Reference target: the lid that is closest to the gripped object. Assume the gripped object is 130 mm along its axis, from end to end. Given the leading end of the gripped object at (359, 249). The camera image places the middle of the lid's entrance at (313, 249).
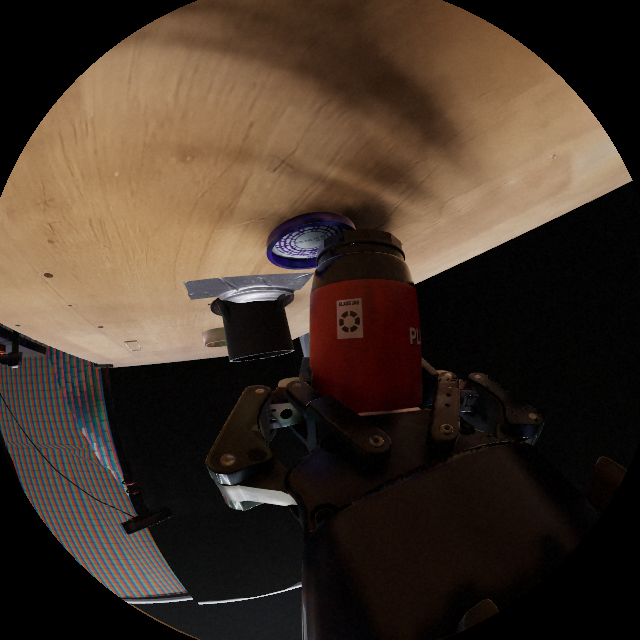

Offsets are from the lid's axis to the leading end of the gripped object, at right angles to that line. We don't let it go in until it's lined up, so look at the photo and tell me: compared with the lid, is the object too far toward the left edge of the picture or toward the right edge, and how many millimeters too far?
Toward the right edge, 32.0 mm
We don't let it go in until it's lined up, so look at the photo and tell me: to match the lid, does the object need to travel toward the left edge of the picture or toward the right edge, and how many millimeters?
Toward the left edge, 32.0 mm
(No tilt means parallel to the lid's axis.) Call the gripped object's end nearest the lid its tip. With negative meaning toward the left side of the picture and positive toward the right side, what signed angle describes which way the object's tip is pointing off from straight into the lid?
+11°
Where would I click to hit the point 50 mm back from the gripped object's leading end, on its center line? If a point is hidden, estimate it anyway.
(364, 318)
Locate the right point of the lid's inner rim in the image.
(354, 238)
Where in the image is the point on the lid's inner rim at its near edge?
(302, 228)
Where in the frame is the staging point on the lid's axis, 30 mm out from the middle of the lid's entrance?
(321, 287)
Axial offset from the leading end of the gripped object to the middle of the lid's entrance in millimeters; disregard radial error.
7.0 mm
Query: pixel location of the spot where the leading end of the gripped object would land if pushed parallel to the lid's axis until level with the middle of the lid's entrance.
(357, 240)
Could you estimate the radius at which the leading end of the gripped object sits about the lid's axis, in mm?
32.3 mm
